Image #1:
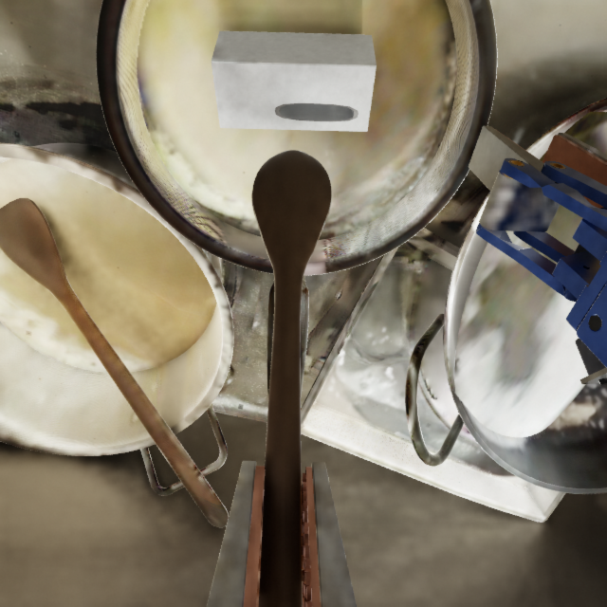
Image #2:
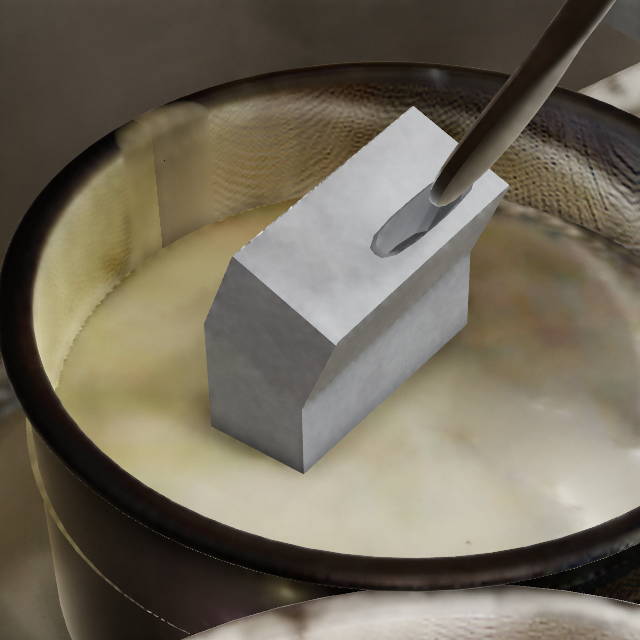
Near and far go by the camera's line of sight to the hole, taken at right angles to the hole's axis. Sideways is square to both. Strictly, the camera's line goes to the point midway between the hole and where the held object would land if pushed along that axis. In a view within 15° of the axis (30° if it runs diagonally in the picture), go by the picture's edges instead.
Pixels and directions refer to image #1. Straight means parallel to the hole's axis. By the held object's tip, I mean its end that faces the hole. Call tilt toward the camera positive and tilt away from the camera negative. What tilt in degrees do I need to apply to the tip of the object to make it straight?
-5.2°

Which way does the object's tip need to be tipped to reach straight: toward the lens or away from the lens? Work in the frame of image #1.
Away from the lens, by 5.2°.

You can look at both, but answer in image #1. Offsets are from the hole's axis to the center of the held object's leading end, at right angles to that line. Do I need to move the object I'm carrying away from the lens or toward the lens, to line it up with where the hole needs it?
I need to move it toward the lens.

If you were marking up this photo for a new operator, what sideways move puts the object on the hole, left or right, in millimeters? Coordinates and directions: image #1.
Right, 11 mm

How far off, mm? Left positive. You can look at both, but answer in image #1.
11 mm
